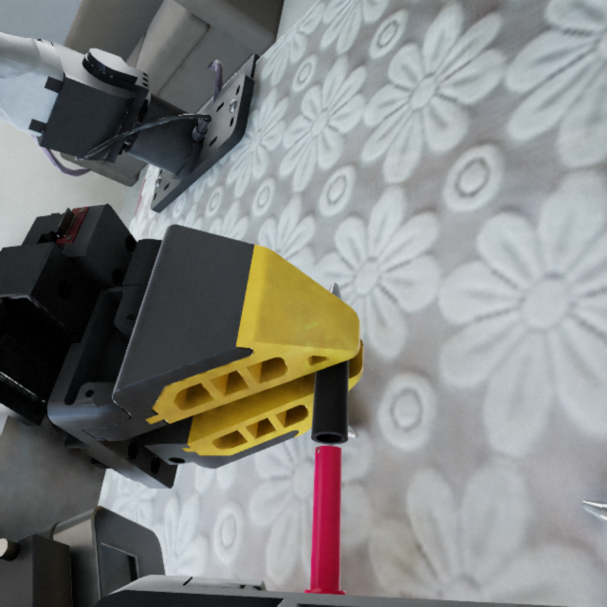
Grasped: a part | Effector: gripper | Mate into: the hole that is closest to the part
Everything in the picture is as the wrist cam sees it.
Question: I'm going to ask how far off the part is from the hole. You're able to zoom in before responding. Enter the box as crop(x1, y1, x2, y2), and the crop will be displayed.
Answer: crop(260, 410, 410, 560)
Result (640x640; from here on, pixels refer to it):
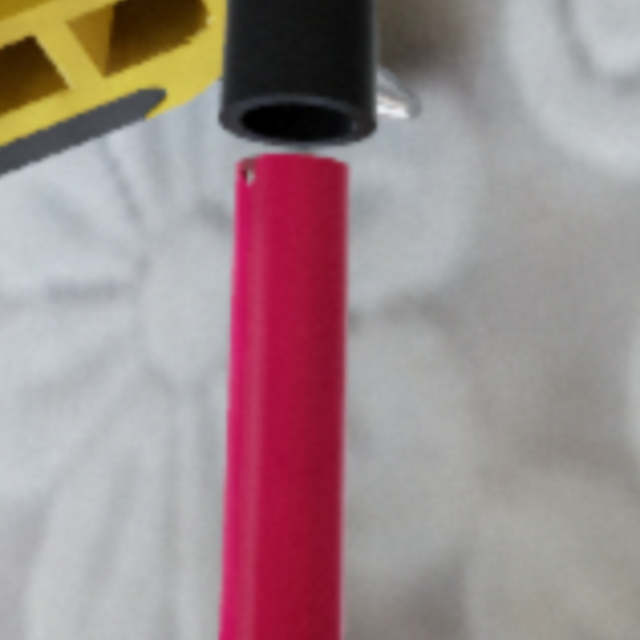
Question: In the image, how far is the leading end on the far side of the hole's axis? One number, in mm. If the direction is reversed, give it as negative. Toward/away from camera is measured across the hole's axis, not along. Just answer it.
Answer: -0.3
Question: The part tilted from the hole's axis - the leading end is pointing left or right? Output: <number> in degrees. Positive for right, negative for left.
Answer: -1
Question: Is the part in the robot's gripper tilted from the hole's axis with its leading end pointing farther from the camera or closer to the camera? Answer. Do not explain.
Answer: closer
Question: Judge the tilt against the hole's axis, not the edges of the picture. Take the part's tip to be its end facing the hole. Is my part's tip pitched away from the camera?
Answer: No.
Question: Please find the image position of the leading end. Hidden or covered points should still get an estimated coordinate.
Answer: [293, 165]
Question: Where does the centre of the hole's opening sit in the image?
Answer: [297, 122]
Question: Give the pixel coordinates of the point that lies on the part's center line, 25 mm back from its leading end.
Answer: [283, 583]
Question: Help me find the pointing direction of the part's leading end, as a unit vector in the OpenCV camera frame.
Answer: [0.05, -0.89, 0.46]
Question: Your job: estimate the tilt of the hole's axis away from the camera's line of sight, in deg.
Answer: 70 degrees
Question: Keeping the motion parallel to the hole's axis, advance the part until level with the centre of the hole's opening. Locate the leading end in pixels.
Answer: [294, 121]
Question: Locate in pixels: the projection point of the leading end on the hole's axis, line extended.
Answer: [296, 167]
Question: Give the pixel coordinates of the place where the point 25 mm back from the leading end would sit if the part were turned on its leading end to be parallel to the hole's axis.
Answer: [278, 577]
